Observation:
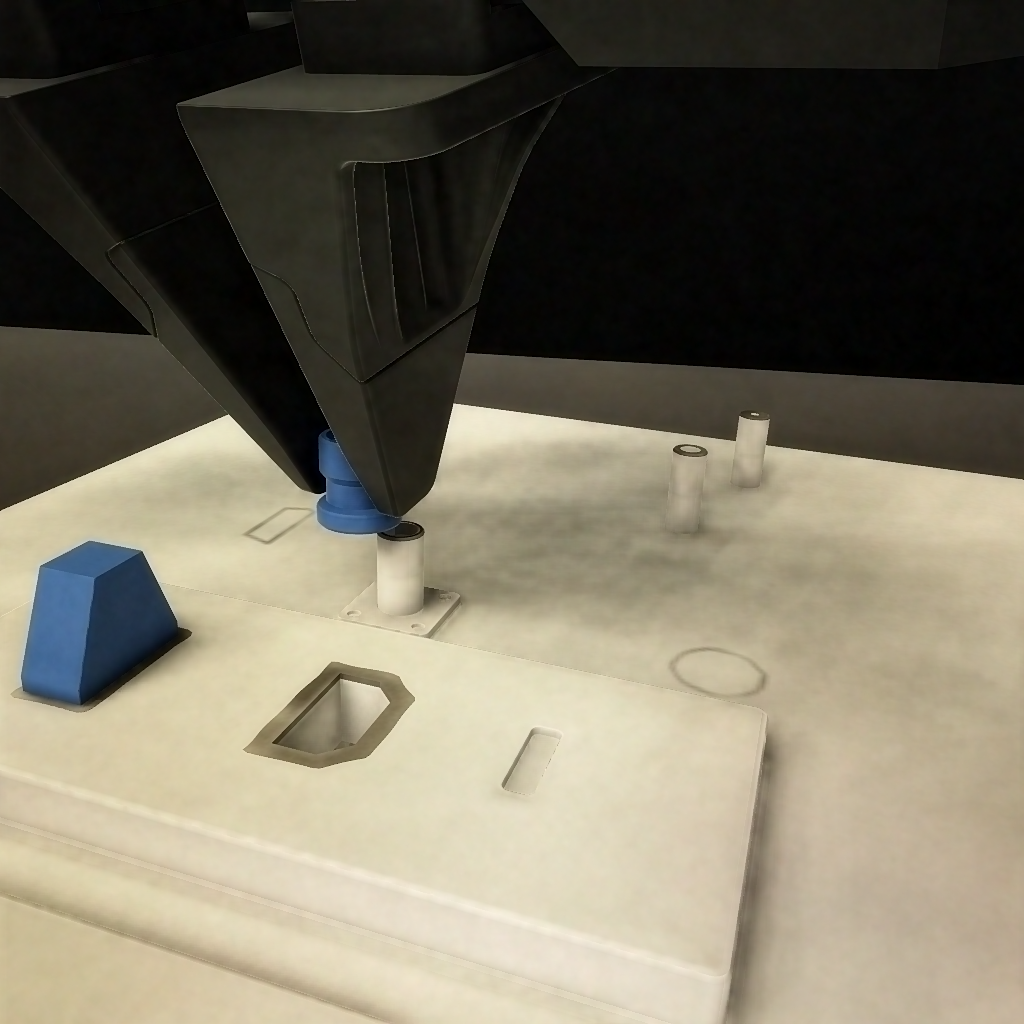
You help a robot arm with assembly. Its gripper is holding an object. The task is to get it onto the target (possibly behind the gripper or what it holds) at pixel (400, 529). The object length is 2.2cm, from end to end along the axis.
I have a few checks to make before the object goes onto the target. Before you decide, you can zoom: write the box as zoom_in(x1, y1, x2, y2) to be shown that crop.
zoom_in(240, 400, 450, 610)
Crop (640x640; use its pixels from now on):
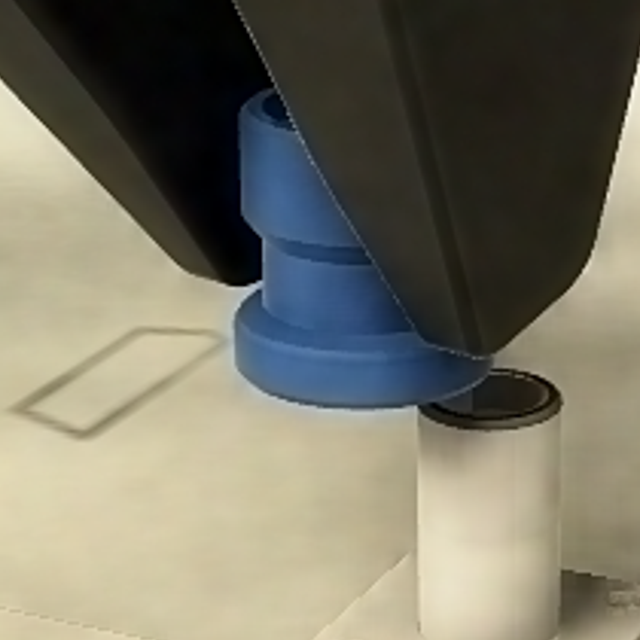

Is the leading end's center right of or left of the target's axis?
Left

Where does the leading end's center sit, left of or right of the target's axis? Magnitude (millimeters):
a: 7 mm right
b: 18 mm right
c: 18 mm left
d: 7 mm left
d

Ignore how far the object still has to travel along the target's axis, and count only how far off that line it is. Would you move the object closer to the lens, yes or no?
No

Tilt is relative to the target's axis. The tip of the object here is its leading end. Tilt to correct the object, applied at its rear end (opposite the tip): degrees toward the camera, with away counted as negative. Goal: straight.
2°

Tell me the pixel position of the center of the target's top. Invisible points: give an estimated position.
(489, 393)

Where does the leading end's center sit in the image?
(366, 365)

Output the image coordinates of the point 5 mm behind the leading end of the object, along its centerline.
(365, 281)

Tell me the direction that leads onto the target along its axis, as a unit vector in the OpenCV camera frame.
[-0.05, 0.93, 0.37]

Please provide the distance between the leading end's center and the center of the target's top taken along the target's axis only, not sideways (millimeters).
3 mm

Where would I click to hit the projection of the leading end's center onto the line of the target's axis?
(490, 342)

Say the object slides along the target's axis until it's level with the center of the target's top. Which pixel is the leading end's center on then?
(366, 417)
